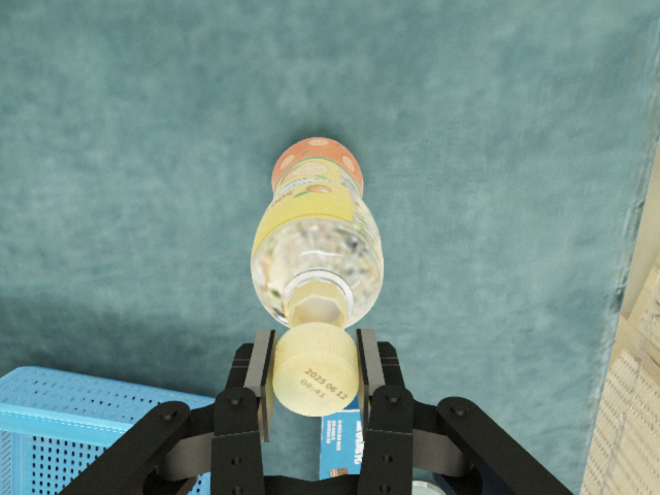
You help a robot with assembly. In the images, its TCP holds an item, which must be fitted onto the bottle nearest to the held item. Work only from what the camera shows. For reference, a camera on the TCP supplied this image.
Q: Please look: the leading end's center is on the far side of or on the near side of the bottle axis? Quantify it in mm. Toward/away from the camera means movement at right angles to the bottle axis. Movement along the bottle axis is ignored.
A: far side, 0.3 mm
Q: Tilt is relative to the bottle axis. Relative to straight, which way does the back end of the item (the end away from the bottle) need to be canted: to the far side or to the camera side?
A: Camera side
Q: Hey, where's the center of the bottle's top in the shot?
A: (317, 320)
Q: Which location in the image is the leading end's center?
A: (316, 355)
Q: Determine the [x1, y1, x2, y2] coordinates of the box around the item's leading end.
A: [274, 321, 357, 385]
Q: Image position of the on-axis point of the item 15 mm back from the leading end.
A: (315, 383)
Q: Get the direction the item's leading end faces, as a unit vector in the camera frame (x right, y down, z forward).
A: [-0.02, -0.48, 0.88]
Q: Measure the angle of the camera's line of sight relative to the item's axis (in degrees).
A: 40.7 deg
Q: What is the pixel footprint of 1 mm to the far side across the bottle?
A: 2.1
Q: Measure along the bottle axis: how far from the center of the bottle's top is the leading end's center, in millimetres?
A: 23.5 mm
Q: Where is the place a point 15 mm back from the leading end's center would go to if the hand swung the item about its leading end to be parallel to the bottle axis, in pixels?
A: (316, 380)
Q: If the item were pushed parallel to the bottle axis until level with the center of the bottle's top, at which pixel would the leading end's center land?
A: (316, 321)
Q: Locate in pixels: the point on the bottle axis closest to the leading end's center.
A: (317, 354)
